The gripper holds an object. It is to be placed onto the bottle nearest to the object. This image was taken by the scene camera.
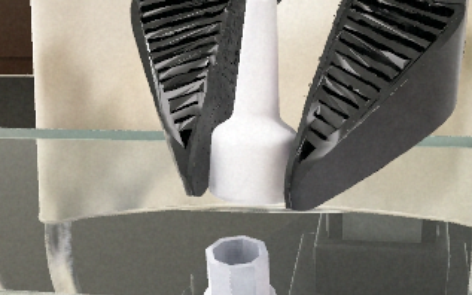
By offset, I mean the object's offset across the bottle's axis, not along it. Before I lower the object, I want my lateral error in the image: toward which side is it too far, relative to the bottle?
The right.
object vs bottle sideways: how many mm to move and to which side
4.2 mm, left
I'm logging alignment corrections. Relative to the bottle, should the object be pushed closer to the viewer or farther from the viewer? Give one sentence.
It should be pushed farther from the viewer.
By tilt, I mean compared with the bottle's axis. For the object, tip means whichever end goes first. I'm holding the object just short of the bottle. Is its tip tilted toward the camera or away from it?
Toward the camera.
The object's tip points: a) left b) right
a
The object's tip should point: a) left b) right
b
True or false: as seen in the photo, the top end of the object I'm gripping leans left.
False
